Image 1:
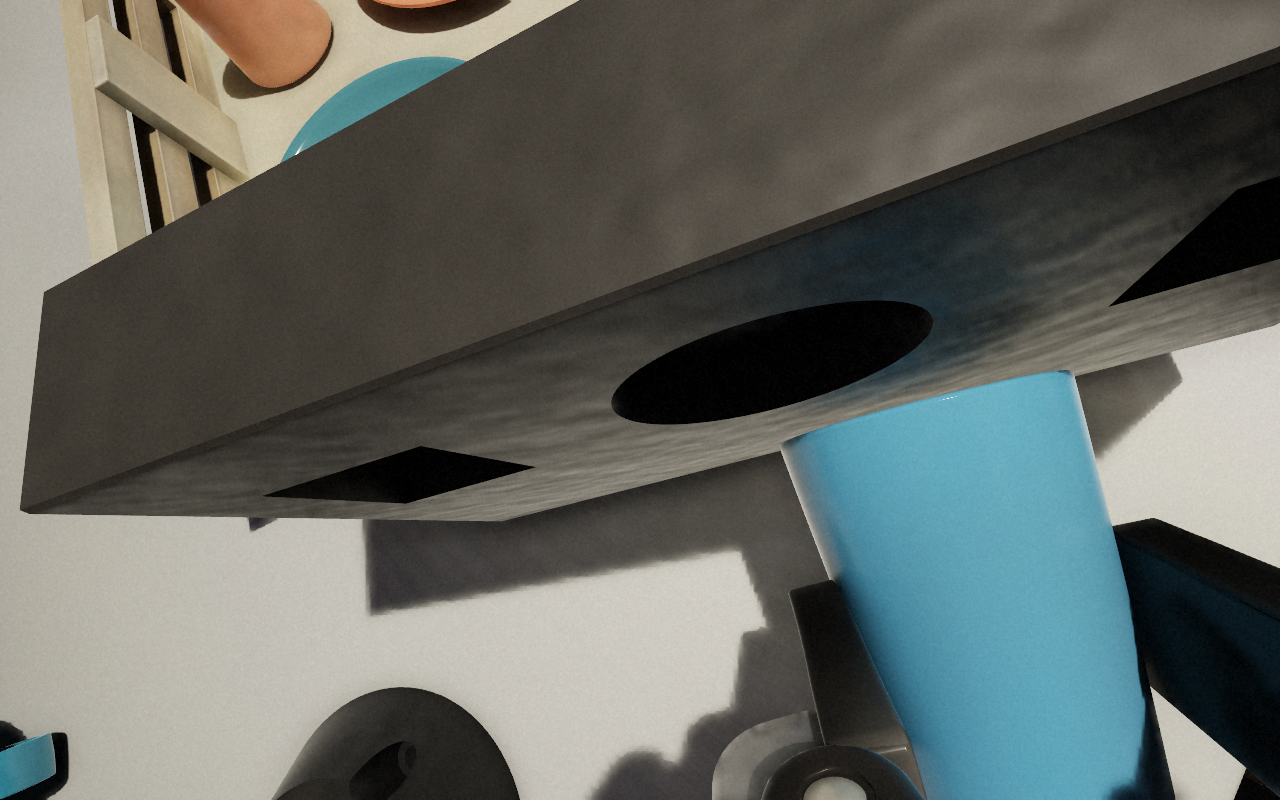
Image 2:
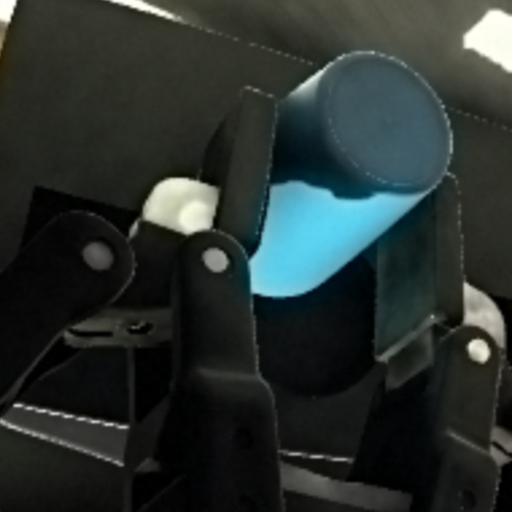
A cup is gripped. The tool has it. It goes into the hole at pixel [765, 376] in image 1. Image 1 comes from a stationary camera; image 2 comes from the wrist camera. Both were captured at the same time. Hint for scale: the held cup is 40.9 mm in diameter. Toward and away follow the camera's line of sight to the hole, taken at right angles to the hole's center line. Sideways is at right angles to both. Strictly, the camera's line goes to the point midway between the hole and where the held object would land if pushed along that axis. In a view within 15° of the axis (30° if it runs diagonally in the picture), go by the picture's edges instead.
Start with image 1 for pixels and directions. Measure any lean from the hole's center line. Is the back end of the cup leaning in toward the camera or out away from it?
away

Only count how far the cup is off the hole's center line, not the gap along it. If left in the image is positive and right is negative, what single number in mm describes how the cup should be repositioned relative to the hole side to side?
+17.4 mm

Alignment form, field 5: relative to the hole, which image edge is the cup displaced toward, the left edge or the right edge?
Right edge

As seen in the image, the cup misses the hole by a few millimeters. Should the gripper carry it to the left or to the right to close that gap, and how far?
To the left, 17.4 mm

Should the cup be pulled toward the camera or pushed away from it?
pulled
